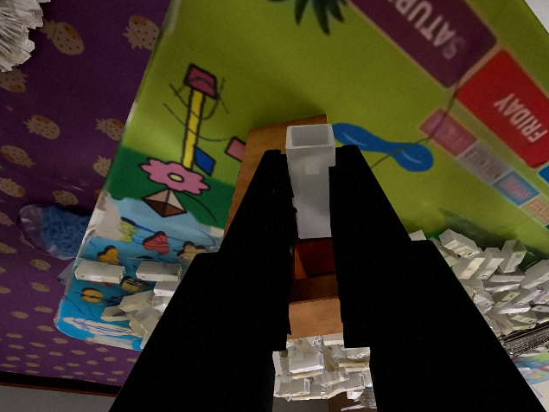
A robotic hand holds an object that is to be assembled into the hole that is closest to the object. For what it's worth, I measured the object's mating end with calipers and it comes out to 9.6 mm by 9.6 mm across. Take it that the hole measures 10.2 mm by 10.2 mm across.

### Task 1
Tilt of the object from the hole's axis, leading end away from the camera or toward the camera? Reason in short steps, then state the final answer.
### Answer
Leading end at (315, 224)
20 mm back along its center line: (311, 160)
If it were straight, that would be at (298, 164)
The difference has a component of 1.6 px away from the camera
At about 2.78 px/mm, that's 1.6 / 2.78 = 0.6 mm
Its rear end leans asin(0.6 / 20) = 2° that way, so its leading end points toward the camera
=> Toward
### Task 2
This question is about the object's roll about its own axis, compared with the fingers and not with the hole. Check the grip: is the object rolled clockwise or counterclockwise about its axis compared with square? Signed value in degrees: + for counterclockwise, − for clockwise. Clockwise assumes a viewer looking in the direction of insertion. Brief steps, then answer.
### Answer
Across its leading end, its midline runs from (298, 225) to (332, 223)
Square in the fingers, that would run from (298, 225) to (332, 223)
So it's rolled about 0°
=> 0
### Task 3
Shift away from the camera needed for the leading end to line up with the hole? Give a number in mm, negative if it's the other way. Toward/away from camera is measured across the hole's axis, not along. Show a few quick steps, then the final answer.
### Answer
Leading end at (315, 224), hole at (314, 258)
Gap along the axis ≈ 6.1 mm
Pushed straight in, it lands at (319, 239)
Its miss has a component of 16.4 px away from the camera
Scale that way ≈ 3.13 px/mm
Offset = 16.4 / 3.13 = 5.2 mm
=> -5.2
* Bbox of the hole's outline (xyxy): [294, 239, 335, 279]
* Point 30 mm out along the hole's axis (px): (284, 169)
